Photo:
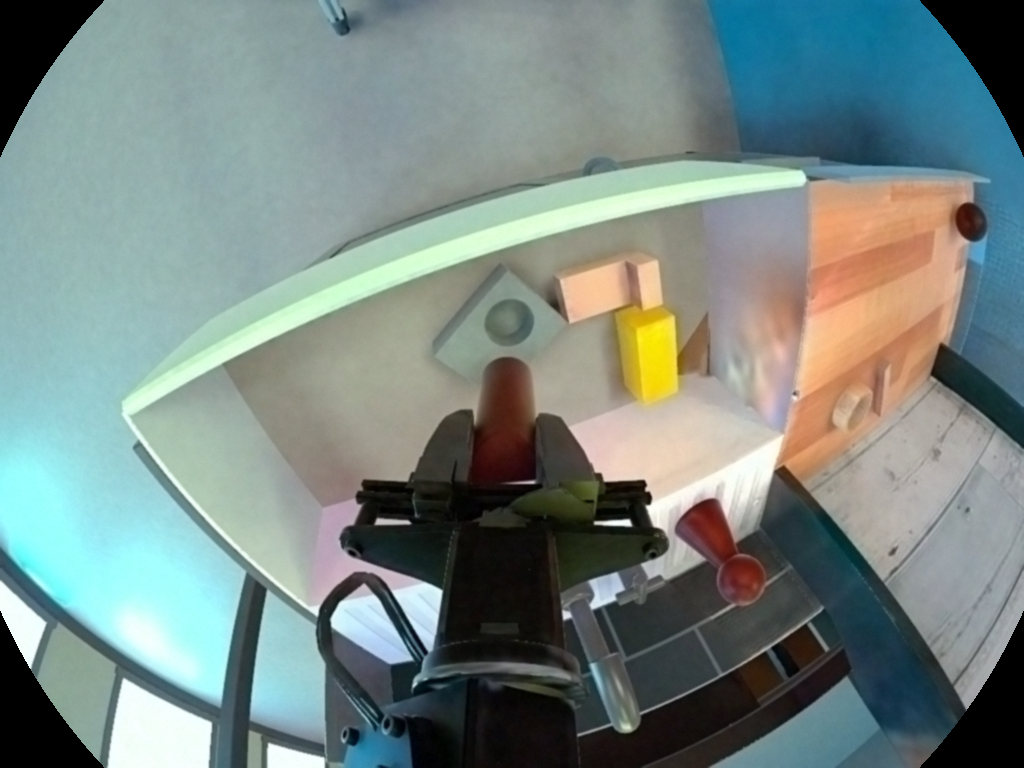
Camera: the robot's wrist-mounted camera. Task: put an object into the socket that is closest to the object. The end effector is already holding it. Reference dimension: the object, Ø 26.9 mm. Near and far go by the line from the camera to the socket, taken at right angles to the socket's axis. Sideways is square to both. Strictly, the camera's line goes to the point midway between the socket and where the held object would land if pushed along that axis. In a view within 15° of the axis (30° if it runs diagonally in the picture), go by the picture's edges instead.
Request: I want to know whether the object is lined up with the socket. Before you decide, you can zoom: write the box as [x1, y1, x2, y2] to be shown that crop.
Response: [410, 270, 700, 560]
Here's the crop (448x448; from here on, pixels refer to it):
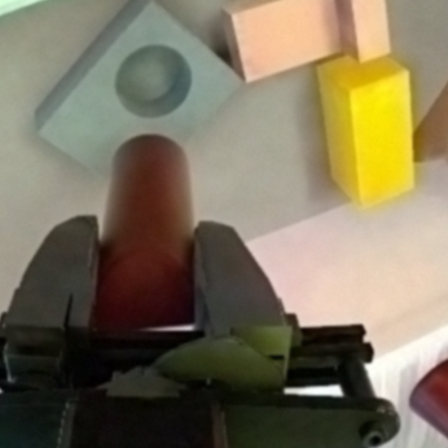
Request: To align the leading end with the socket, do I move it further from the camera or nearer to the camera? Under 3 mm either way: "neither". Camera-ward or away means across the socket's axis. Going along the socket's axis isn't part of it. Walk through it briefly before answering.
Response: Leading end at [150, 168], socket at [153, 82]
Gap along the axis ≈ 24.4 mm
Pushed straight in, it lands at [136, 137]
Its miss has a component of 41.4 px further from the camera
Scale that way ≈ 2.45 px/mm
Offset = 41.4 / 2.45 = 16.9 mm
Answer: nearer
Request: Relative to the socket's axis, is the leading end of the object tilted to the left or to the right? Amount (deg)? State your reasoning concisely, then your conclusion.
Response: Leading end at [150, 168]
50 mm back along its center line: [148, 260]
If it were straight, that would be at [189, 257]
The difference has a component of 37.5 px to the left
At about 3.72 px/mm, that's 37.5 / 3.72 = 10.1 mm
Its rear end leans asin(10.1 / 50) = 12° that way, so its leading end points to the right
Answer: 12° right
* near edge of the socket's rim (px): [137, 49]
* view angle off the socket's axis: 24°
